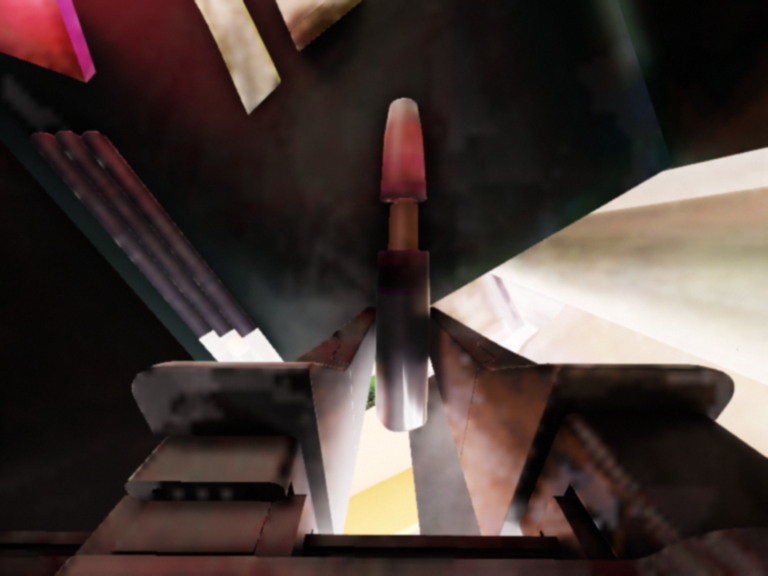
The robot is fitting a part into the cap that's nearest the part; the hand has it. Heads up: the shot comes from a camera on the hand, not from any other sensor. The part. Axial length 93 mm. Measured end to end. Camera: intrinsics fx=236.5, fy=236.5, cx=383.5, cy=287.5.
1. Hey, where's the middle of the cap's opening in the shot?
(403, 200)

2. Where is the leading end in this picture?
(403, 204)

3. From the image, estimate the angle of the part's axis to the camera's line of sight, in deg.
75°

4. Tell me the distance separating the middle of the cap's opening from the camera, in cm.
10.6 cm

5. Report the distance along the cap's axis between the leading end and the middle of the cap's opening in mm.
1.8 mm

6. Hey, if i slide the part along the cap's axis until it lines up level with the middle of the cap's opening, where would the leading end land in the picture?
(403, 200)

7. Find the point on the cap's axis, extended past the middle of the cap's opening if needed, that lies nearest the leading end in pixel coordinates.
(403, 205)

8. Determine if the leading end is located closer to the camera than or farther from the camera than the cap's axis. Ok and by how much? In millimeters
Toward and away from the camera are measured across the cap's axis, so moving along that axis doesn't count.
Hard to tell from this view: somewhere between 5.0 mm closer and 9.0 mm farther. I'd look again from closer, or from another side.

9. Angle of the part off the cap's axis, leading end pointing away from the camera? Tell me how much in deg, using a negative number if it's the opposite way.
8

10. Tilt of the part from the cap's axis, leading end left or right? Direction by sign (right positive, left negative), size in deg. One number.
0
